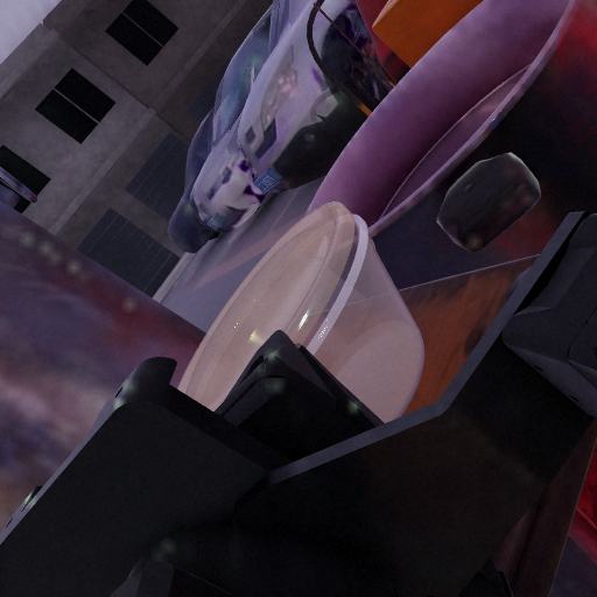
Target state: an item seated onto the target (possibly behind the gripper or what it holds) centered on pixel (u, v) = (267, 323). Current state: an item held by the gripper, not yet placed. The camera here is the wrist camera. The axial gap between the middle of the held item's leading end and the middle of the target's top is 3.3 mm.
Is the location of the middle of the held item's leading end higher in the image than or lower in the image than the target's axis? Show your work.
Leading end at (259, 322), target at (267, 323)
Gap along the axis ≈ 3.3 mm
Pushed straight on, it lands at (264, 326)
Its miss has a component of 4.3 px down in the image
Scale that way ≈ 1.98 px/mm
Offset = 4.3 / 1.98 = 2.2 mm
=> lower
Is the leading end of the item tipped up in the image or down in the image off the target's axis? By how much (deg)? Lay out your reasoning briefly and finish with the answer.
Leading end at (259, 322)
10 mm back along its center line: (243, 311)
If it were straight, that would be at (243, 311)
The difference has a component of 0.2 px down in the image
At about 2.0 px/mm, that's 0.2 / 2.0 = 0.1 mm
Its back end leans asin(0.1 / 10) = 1° that way, so its leading end points up in the image
=> 1 degree up
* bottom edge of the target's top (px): (184, 438)
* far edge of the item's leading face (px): (237, 306)
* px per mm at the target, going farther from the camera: 0.5
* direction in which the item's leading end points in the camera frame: [0.77, 0.57, 0.28]
